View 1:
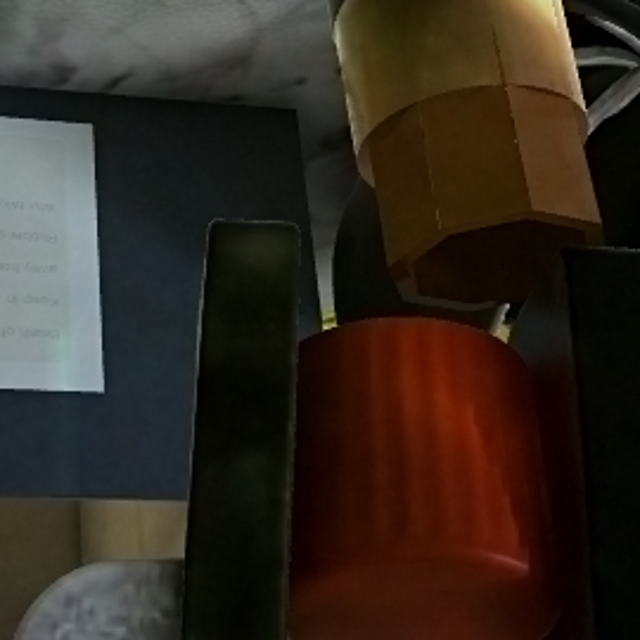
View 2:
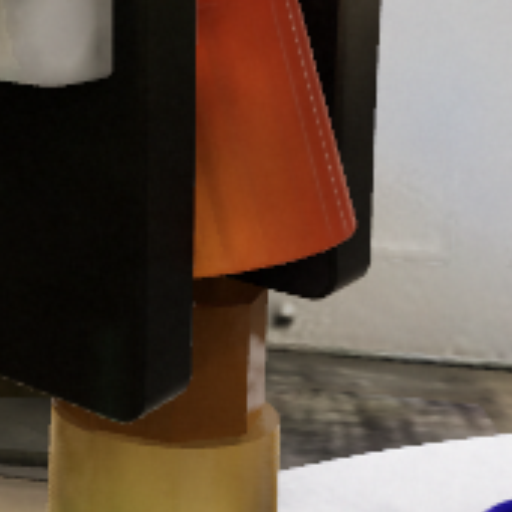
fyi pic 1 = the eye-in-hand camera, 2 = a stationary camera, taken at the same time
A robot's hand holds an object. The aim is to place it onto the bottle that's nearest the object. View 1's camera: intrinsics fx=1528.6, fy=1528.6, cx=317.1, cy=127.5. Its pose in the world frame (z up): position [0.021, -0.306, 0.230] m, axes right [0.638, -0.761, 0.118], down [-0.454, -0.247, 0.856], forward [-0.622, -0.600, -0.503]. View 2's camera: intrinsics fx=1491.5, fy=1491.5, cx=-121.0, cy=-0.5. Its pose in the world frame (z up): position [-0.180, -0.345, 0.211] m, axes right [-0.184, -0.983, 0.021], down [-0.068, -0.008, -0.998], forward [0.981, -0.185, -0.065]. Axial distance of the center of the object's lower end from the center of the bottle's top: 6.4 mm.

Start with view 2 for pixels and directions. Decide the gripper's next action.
Tilt the object's rear end 11.3° right, pivoting on its leading end. Shift the object 4 mm left and 12 mm away from the camera. Then push it straight on.

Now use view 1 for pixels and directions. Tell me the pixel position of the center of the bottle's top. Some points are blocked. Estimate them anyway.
[498, 263]

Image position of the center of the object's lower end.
[398, 388]

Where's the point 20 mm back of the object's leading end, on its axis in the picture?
[414, 614]

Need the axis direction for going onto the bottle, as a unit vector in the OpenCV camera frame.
[-0.12, -0.86, 0.50]

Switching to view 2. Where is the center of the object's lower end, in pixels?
[210, 244]

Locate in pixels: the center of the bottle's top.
[161, 282]

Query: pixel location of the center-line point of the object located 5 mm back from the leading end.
[200, 185]

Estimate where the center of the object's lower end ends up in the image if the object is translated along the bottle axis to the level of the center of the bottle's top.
[207, 321]

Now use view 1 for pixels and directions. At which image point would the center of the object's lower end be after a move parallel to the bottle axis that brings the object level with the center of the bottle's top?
[387, 319]

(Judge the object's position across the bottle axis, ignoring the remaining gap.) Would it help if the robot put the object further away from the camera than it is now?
No

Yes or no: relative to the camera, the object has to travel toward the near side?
Yes

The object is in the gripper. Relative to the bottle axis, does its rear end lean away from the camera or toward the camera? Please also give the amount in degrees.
toward, 10.7°

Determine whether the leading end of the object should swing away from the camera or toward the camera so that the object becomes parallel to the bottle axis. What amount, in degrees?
toward, 10.7°
